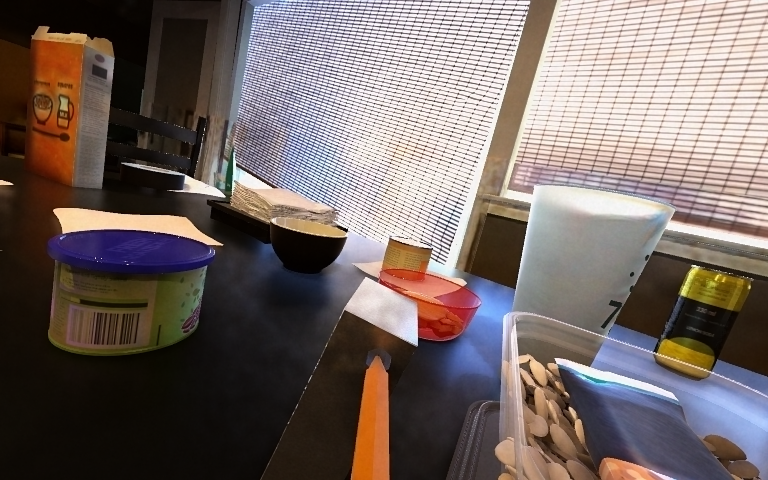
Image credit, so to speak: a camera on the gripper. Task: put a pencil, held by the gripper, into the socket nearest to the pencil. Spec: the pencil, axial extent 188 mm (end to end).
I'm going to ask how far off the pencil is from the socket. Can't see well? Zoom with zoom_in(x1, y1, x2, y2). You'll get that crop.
zoom_in(320, 310, 430, 420)
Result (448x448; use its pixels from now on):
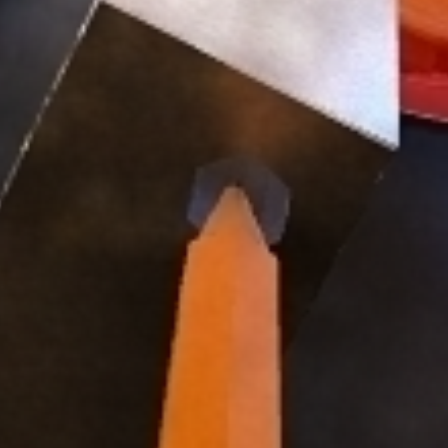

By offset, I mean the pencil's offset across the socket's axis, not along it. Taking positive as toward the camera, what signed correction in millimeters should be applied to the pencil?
-2 mm

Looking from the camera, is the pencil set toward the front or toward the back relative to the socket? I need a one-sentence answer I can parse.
It is set toward the front.

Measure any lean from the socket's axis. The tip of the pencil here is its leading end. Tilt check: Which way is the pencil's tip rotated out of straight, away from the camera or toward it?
The tip is rotated 4° away from the camera.

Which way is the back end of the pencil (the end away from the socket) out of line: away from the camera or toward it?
Toward it

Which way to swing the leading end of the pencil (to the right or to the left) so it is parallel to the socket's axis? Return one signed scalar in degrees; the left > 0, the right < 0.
-5

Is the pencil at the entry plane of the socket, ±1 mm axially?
yes

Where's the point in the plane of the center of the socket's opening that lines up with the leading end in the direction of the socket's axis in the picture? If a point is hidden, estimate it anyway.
(235, 178)

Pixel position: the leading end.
(234, 181)

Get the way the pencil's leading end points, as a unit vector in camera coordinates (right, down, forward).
[0.01, -0.07, 1.00]

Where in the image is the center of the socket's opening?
(238, 204)
